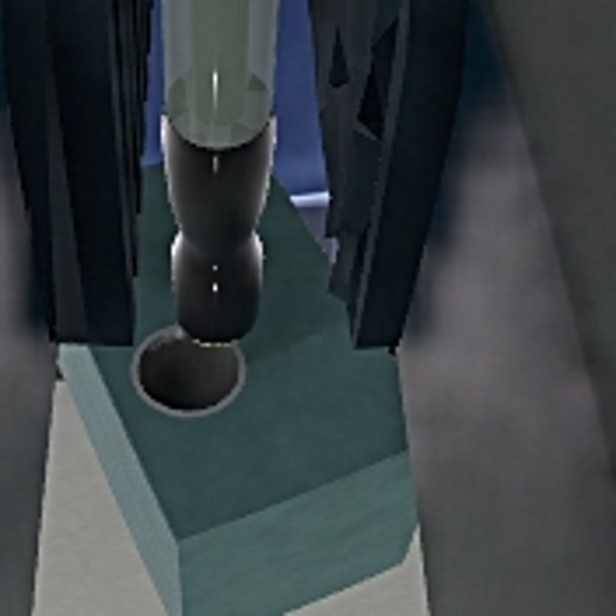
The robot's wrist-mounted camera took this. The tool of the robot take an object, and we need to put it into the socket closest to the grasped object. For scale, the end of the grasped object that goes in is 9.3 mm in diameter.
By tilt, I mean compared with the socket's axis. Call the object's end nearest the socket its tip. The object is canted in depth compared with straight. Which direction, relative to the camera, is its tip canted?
Away from the camera

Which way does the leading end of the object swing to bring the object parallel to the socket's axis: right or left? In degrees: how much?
0°

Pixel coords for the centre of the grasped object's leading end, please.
[216, 314]

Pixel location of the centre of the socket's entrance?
[188, 369]

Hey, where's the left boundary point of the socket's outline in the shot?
[137, 369]

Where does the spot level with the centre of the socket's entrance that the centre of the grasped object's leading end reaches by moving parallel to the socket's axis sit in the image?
[216, 350]

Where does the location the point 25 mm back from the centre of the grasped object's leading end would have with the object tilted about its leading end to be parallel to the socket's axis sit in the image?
[216, 172]

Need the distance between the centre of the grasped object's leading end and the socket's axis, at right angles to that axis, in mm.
4.2
